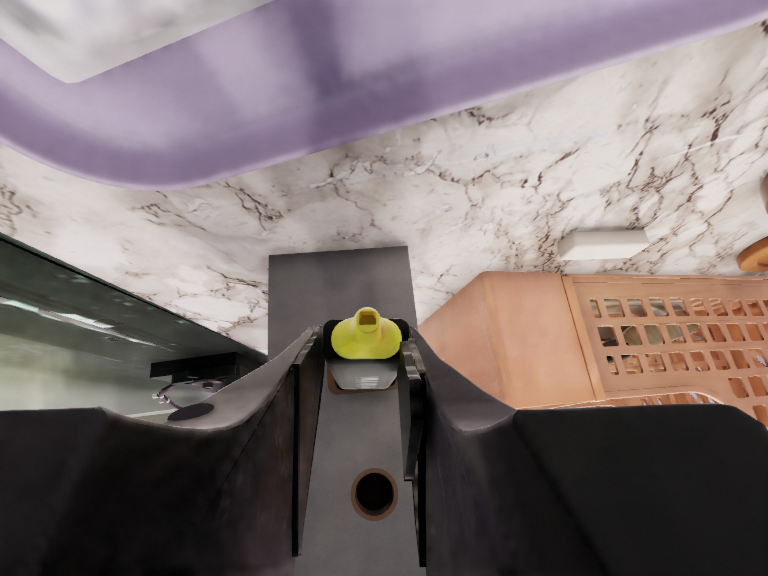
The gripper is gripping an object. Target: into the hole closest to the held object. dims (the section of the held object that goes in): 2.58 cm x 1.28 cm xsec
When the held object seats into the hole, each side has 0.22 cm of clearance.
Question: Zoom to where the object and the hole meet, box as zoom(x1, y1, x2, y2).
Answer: zoom(280, 280, 400, 400)
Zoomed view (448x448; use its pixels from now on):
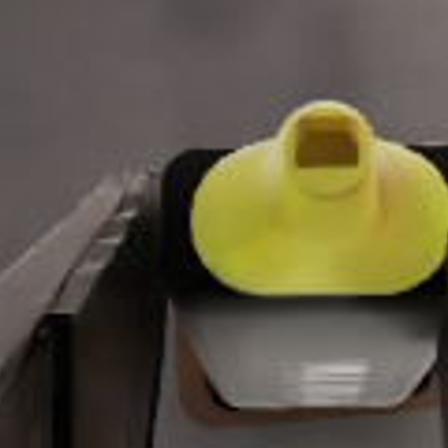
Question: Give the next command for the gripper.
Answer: Twist the object 3.8° anticlockwise, as seen from its tail end. Shift the object 3.4 mm toward the top of the picture. Then slide it straight in.
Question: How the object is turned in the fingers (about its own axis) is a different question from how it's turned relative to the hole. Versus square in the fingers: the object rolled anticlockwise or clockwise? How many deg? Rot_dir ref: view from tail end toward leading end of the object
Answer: Anticlockwise, 1.4°
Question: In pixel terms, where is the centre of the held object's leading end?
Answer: (315, 361)
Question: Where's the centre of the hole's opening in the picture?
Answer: (318, 337)
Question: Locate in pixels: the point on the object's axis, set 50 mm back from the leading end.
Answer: (320, 278)
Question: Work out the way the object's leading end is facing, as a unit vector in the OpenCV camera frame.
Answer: [-0.05, 0.37, 0.93]
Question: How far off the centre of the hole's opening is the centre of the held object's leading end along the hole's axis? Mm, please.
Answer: Hard to tell from nearly end-on: roughly 0 to 16 mm. A look from the side would help.
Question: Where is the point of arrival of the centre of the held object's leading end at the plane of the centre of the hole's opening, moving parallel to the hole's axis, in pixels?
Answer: (315, 363)
